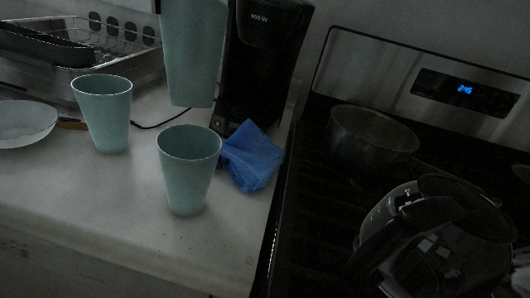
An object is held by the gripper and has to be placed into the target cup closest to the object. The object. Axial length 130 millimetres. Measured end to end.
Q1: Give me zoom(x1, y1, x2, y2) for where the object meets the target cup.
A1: zoom(90, 0, 330, 240)
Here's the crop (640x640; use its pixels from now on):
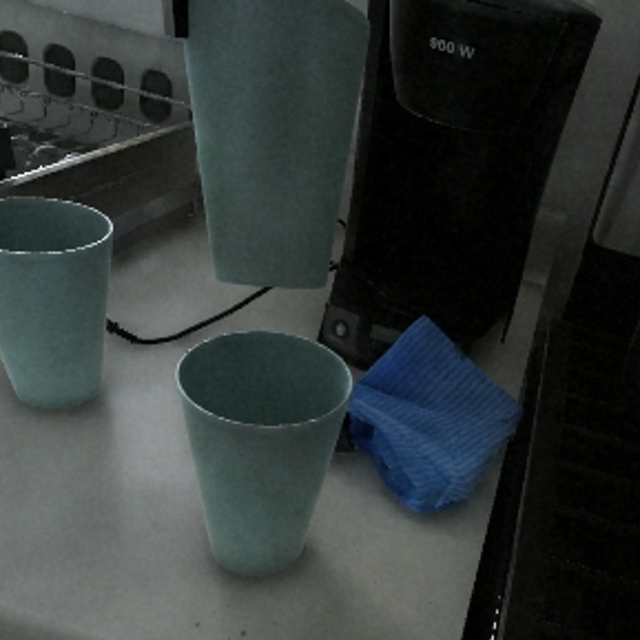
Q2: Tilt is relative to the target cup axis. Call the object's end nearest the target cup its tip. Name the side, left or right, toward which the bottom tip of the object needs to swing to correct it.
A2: left
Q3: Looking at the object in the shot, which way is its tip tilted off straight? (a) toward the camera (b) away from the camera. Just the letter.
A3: a
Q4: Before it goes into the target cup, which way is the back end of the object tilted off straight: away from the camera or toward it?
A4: The back end is tilted 24° away from the camera.
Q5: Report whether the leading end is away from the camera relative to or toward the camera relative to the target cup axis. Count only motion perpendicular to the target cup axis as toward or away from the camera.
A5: Away
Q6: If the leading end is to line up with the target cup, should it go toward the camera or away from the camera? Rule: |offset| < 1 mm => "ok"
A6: Toward
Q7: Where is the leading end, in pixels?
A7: (271, 284)
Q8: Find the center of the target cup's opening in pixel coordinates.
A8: (268, 374)
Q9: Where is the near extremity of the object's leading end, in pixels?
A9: (270, 287)
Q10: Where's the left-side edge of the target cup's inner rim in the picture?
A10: (179, 369)
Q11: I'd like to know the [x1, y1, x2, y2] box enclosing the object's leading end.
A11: [214, 279, 325, 289]
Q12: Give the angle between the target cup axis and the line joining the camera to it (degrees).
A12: 56 degrees
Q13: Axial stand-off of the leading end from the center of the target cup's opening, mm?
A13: 39.1 mm
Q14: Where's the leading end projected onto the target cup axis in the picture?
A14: (272, 309)
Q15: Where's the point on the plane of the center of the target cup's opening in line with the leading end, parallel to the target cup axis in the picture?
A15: (267, 347)
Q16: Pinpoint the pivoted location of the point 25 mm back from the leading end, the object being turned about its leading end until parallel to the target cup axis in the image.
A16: (273, 239)
